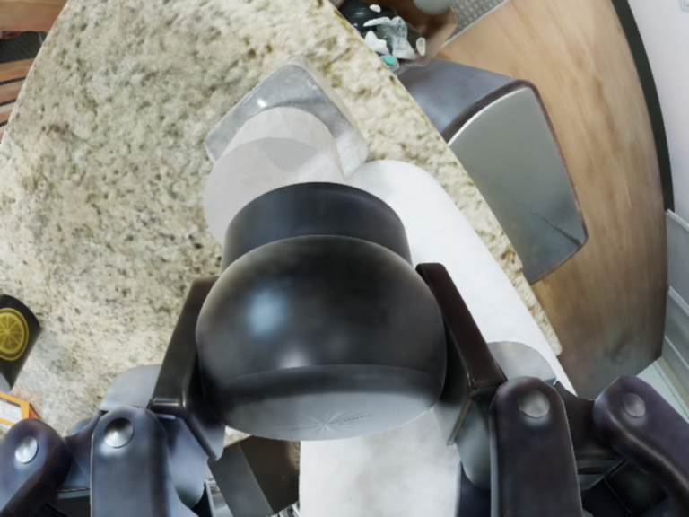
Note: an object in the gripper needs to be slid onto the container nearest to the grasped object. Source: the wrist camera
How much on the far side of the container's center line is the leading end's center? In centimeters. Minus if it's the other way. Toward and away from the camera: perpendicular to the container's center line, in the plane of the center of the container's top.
0.62

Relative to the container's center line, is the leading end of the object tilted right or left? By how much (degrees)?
left, 1.1 degrees

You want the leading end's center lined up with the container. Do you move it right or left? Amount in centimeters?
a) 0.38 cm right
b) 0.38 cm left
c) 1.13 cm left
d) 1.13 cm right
c

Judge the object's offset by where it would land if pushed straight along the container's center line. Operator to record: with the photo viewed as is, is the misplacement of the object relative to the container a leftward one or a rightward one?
Rightward

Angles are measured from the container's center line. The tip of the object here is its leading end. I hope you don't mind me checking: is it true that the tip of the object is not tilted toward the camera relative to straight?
No

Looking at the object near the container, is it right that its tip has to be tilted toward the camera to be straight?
No
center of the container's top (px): (275, 209)
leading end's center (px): (315, 254)
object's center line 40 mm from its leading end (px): (324, 408)
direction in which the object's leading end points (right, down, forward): [-0.09, -0.76, 0.64]
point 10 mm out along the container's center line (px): (272, 227)
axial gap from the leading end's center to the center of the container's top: 1.24 cm
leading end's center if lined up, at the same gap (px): (272, 232)
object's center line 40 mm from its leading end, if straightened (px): (324, 386)
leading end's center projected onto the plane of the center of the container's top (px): (314, 230)
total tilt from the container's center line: 14.4 degrees
